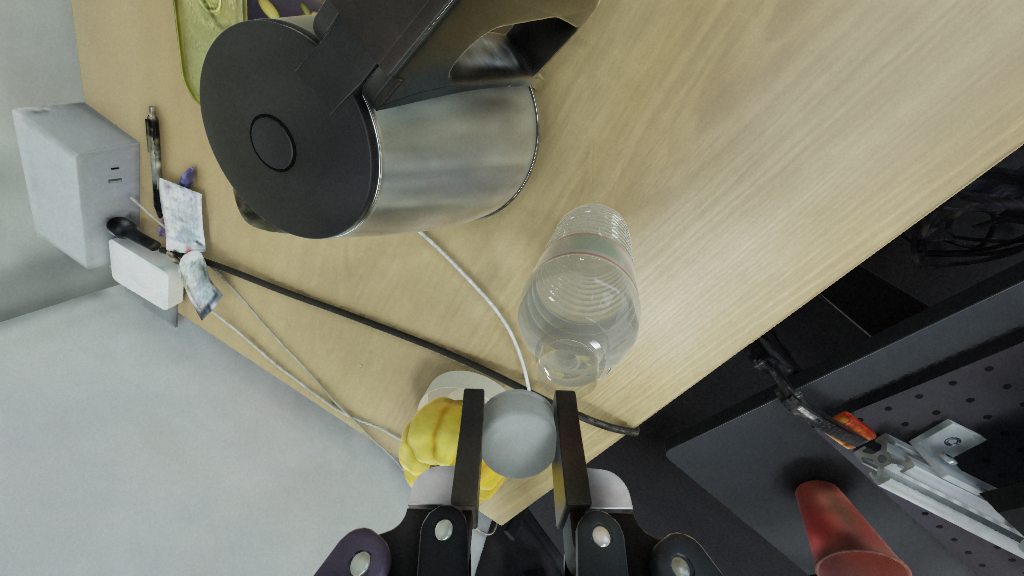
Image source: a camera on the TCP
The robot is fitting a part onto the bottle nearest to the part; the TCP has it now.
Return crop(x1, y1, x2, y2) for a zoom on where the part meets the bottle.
crop(410, 240, 630, 460)
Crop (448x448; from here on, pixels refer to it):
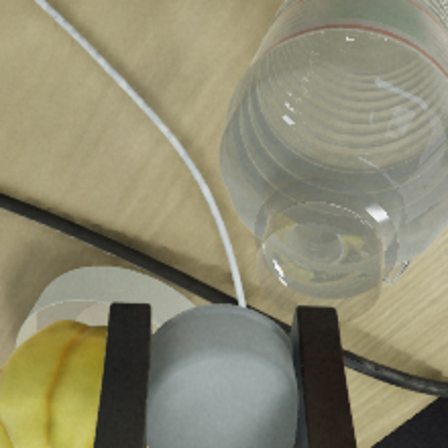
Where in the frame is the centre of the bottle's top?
(322, 252)
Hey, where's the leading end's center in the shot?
(219, 374)
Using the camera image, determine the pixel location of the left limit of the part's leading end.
(139, 361)
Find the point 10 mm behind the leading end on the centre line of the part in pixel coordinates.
(220, 412)
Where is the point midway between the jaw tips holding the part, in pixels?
(220, 335)
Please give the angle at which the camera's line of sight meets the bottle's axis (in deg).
38°
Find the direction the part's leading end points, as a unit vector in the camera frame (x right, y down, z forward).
[-0.01, -0.25, 0.97]
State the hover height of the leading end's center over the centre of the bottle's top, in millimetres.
29.5 mm
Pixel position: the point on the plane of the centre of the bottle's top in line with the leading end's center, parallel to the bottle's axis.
(252, 270)
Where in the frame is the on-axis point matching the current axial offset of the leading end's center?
(302, 359)
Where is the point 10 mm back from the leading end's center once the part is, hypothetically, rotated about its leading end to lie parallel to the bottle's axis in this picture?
(204, 420)
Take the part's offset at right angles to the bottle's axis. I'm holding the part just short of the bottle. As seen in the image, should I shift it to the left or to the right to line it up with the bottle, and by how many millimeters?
To the right, 13.5 mm
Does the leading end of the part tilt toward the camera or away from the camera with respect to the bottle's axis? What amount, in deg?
Away, 14°
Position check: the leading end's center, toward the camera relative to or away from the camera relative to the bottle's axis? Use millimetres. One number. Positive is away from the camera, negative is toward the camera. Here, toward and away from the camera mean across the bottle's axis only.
+10.0
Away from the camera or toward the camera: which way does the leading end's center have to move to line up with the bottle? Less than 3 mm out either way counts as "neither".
Toward
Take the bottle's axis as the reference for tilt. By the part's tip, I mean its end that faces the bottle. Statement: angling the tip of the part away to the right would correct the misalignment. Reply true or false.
true
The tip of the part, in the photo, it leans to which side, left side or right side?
left
